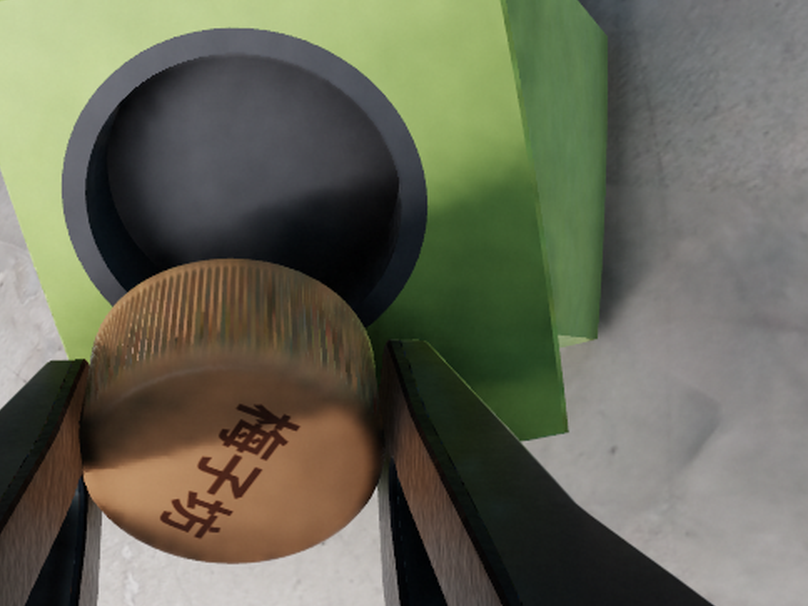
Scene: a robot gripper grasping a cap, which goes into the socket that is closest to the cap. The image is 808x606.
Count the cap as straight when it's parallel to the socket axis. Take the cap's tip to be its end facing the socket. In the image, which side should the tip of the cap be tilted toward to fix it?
Right

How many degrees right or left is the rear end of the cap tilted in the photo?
8° right.

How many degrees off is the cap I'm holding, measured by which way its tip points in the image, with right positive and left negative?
-8°

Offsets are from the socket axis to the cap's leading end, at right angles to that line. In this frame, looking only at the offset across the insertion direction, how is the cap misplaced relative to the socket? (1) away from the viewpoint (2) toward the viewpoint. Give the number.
1

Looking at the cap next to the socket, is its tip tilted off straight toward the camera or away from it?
Its tip is tilted off toward the camera.
